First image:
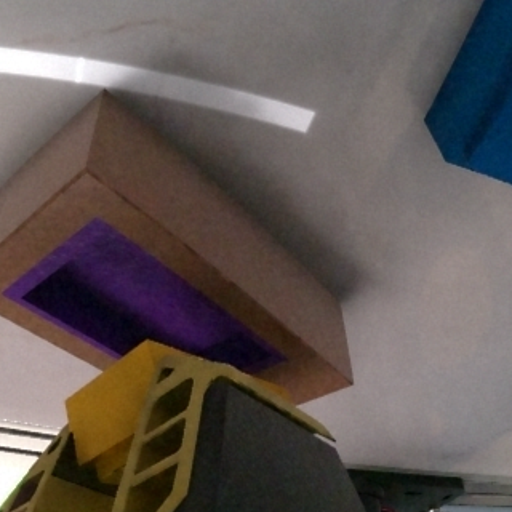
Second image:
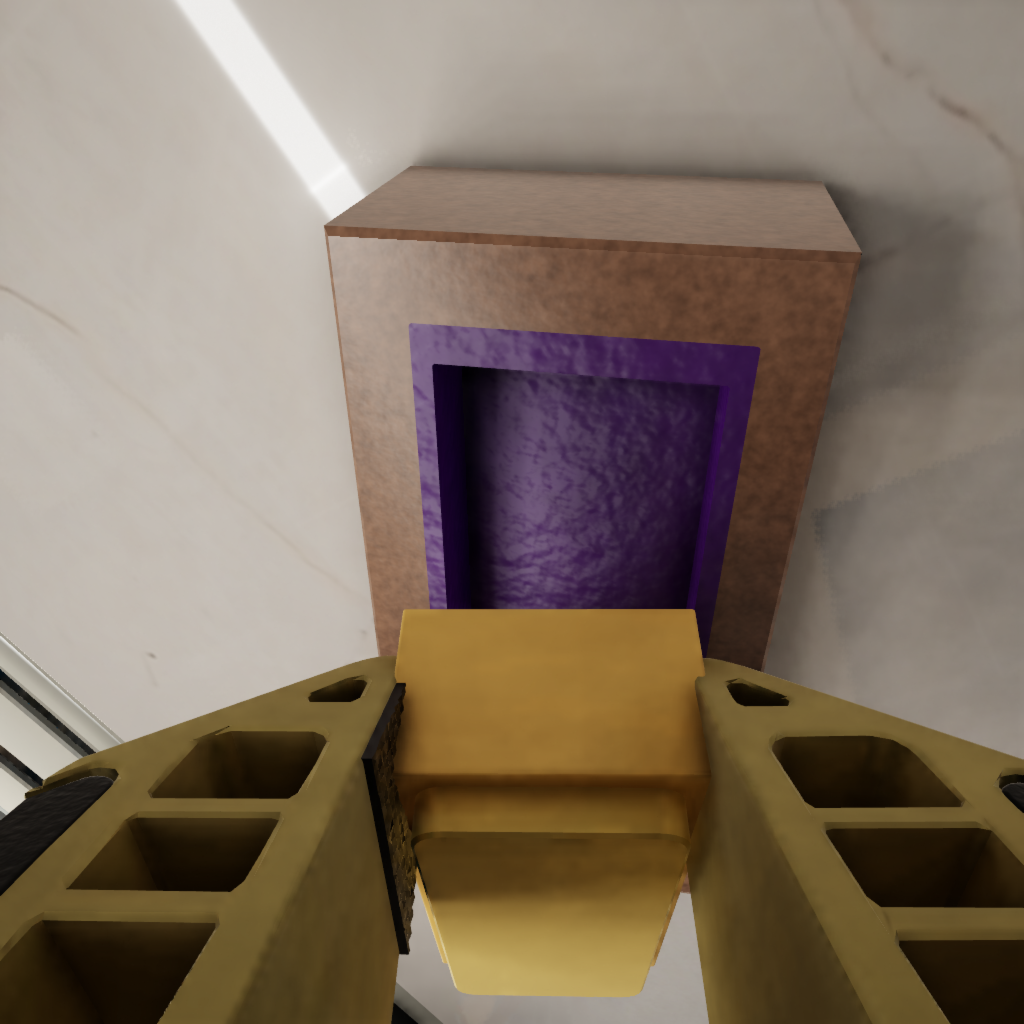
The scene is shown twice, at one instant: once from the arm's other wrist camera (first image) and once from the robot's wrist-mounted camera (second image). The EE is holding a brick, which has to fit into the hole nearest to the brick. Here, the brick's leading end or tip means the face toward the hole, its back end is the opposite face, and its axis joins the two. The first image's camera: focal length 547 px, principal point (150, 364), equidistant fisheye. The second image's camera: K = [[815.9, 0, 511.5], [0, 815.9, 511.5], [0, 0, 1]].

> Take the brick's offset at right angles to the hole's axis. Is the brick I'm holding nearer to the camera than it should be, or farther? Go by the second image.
It's farther than it should be.
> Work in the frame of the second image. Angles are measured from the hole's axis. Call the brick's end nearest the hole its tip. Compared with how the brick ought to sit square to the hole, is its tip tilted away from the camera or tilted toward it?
Toward it
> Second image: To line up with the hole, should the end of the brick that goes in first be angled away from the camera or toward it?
away
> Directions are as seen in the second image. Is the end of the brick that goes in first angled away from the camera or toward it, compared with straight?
toward
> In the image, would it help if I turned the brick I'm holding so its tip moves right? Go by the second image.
Yes
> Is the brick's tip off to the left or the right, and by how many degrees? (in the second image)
The left, 11°
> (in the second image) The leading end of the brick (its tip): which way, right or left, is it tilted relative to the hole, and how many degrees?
Left, 11°
